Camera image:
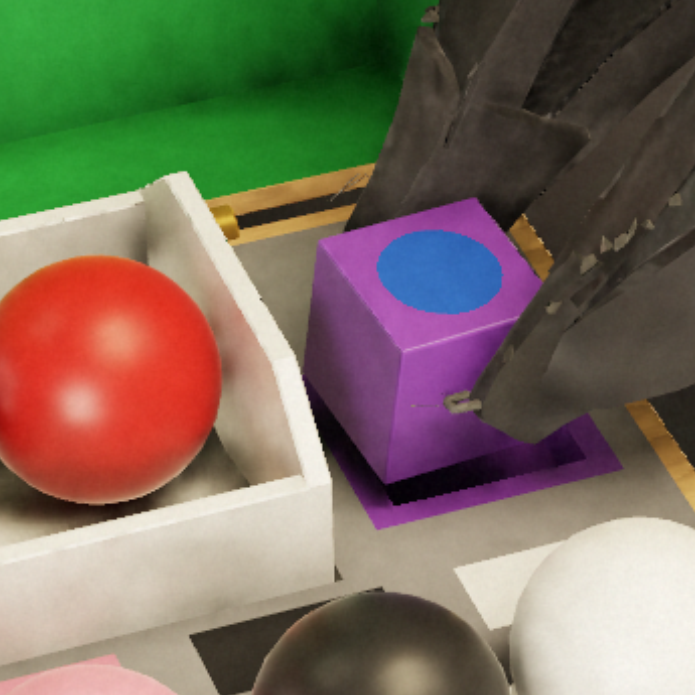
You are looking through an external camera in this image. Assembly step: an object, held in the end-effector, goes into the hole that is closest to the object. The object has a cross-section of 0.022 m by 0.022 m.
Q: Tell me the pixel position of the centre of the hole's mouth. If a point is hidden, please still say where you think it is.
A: (455, 423)

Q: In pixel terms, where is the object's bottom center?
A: (421, 406)

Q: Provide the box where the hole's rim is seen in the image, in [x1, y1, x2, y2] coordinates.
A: [325, 343, 587, 506]

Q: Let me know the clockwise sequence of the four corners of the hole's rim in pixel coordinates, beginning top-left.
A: (325, 385), (514, 343), (587, 461), (393, 506)

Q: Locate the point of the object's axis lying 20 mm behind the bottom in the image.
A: (438, 284)

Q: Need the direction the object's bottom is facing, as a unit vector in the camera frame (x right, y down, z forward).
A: [-0.13, 0.74, 0.66]

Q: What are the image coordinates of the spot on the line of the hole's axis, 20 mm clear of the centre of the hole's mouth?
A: (453, 292)

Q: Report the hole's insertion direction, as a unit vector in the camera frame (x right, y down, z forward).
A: [-0.01, 0.80, 0.61]

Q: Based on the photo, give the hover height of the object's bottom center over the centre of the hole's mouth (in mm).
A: 4.8 mm

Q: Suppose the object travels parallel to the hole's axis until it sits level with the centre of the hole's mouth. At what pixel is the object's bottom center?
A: (421, 437)

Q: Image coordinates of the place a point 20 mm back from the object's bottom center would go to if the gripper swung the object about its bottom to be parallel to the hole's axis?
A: (419, 274)

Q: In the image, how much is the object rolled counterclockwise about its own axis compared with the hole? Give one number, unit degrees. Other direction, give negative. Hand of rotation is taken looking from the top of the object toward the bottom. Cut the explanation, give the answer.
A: 9

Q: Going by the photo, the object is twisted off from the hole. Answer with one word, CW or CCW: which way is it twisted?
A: CCW

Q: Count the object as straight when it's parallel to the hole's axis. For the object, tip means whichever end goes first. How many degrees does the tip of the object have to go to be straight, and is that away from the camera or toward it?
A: 5°, toward the camera

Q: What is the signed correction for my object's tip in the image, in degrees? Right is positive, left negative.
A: 6°

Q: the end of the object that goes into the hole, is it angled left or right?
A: left

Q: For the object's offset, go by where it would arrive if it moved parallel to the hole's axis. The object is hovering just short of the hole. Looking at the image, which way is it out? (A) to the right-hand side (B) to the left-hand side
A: B

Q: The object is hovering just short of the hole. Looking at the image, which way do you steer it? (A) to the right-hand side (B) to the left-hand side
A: A

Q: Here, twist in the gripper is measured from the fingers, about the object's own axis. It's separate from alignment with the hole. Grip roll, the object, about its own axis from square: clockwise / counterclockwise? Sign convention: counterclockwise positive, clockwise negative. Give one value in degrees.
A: -2

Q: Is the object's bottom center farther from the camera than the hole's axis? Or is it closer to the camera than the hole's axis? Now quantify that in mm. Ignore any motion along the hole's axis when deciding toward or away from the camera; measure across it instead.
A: closer, 2.7 mm

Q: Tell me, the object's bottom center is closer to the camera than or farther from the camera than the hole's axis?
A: closer

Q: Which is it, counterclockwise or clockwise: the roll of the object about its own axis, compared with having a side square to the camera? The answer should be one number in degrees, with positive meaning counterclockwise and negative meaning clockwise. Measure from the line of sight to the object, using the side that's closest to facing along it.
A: 34
